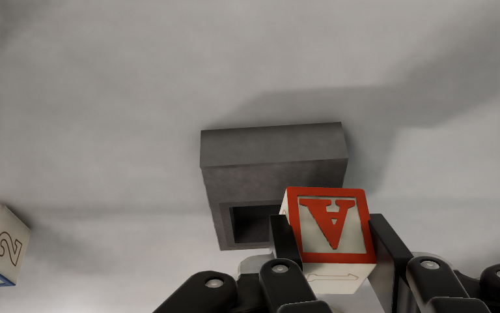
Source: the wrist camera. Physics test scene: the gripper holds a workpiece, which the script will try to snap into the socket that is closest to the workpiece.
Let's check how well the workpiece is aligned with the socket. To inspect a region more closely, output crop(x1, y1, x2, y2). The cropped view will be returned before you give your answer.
crop(190, 3, 500, 313)
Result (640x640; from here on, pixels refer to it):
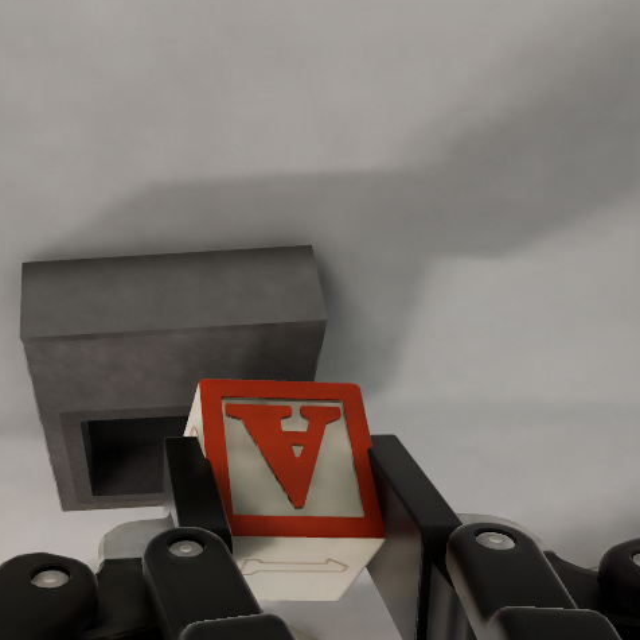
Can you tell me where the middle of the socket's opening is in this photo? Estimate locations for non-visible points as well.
(166, 457)
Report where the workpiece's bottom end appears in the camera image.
(262, 421)
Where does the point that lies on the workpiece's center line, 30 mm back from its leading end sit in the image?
(282, 571)
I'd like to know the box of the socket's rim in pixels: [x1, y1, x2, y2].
[79, 411, 250, 496]
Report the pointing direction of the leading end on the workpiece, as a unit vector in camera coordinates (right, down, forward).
[-0.03, -0.81, 0.59]
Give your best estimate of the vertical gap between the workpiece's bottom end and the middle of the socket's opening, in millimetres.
7.9 mm
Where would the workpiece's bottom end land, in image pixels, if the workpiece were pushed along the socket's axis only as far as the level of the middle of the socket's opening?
(257, 386)
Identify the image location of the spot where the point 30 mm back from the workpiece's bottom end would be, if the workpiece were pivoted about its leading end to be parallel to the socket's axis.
(284, 570)
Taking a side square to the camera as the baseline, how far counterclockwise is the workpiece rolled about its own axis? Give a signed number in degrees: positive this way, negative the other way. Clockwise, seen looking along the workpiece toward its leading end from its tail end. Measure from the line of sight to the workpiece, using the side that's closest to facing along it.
-15.6
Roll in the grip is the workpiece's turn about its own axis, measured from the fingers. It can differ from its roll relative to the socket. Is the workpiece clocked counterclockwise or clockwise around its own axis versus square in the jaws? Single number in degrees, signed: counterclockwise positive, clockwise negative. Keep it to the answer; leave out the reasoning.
-4.9
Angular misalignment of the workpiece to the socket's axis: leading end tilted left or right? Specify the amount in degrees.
right, 0.7°
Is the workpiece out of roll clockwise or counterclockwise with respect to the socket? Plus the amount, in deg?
clockwise, 7.8°
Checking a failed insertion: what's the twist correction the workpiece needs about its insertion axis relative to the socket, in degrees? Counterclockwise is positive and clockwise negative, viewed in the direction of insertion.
7.8°
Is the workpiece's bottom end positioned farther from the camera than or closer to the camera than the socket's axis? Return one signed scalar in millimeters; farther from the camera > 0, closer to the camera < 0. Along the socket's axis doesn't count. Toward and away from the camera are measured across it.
-26.1
